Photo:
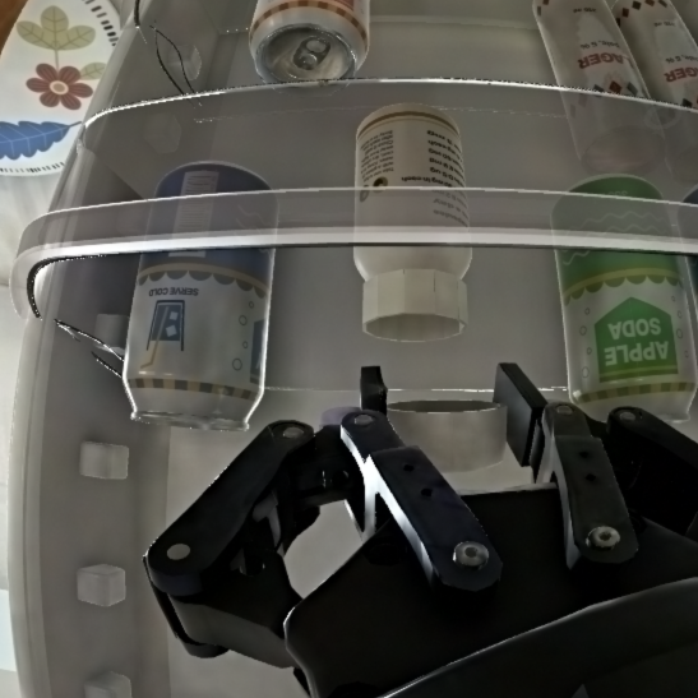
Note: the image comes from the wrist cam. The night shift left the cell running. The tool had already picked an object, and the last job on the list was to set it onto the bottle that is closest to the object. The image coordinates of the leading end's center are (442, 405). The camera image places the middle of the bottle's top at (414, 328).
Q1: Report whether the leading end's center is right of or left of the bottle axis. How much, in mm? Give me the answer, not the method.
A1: 10 mm right

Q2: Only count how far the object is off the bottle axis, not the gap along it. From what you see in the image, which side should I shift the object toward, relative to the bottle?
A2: The left

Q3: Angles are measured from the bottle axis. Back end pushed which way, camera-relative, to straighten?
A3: Toward the camera.
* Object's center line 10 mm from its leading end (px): (442, 434)
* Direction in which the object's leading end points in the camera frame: [0.00, -1.00, 0.08]
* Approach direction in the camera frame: [0.03, -0.96, 0.28]
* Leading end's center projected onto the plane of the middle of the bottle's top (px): (441, 327)
